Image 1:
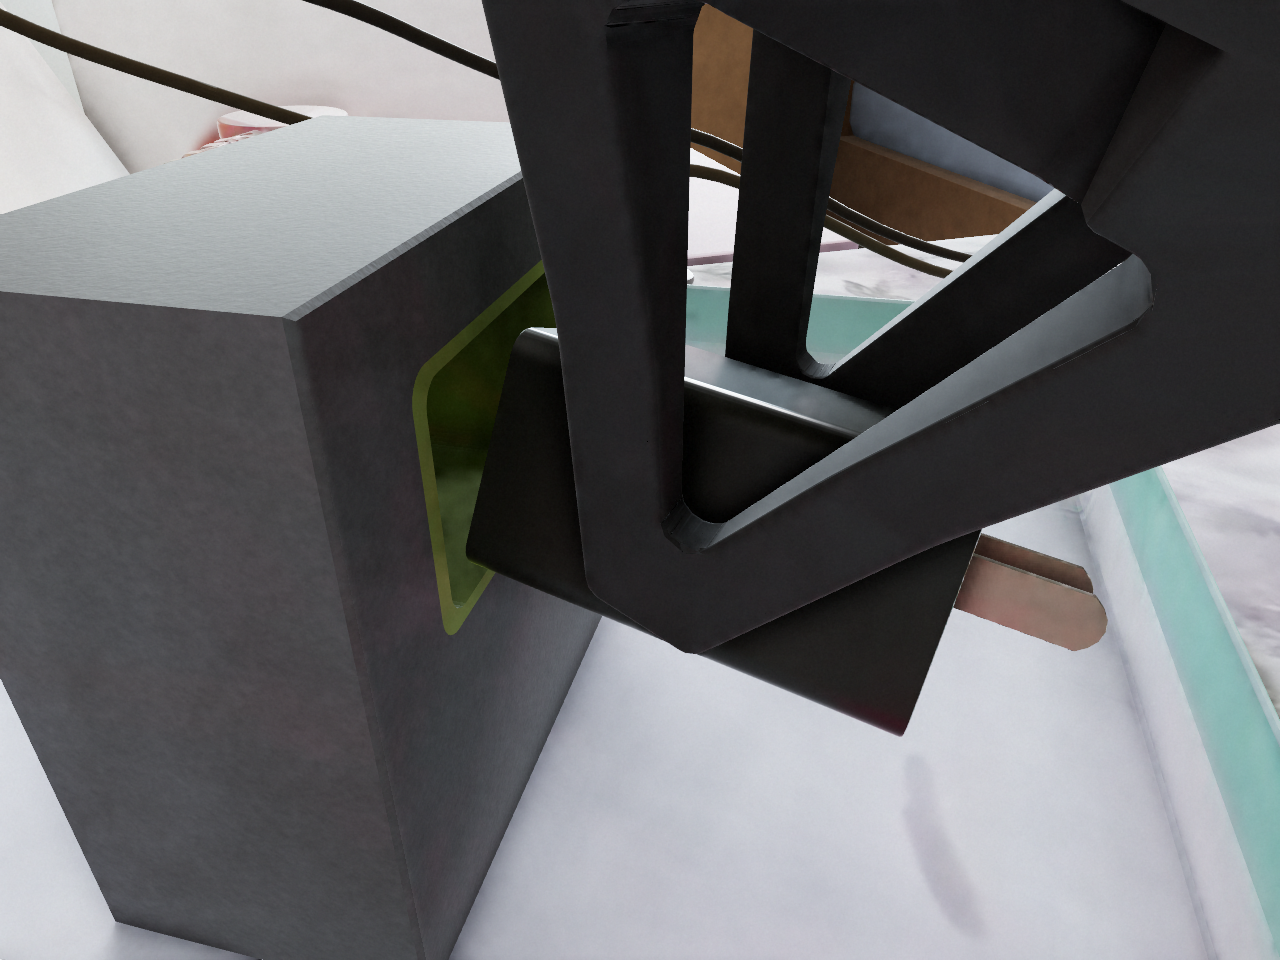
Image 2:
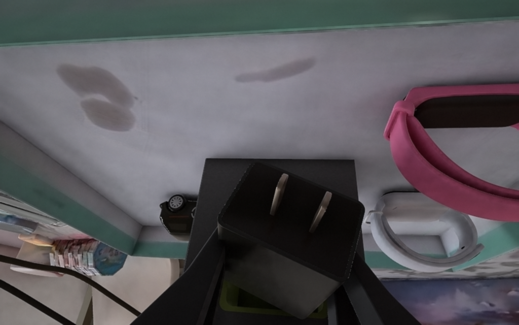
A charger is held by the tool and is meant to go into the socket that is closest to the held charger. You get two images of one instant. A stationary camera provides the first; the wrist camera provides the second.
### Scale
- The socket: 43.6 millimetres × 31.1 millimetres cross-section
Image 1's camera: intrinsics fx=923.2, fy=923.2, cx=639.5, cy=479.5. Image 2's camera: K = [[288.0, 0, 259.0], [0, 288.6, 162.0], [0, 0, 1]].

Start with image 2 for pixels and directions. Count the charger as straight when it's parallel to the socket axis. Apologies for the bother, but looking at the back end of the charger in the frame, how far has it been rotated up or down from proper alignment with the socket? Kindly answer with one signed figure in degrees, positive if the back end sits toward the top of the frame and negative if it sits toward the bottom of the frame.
+7.2°
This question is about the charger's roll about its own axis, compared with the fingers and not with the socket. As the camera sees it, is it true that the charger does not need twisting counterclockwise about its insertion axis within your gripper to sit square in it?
No
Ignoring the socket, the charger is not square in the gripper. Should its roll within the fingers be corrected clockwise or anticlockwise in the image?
Anticlockwise
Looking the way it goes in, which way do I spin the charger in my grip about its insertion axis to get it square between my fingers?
Counterclockwise
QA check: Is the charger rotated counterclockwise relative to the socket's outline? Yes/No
No
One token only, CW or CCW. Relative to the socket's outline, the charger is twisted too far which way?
CW
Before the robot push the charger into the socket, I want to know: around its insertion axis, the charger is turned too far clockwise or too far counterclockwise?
Too far clockwise
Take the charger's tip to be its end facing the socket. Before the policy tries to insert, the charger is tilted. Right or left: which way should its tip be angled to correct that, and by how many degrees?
Right, 10.8 degrees
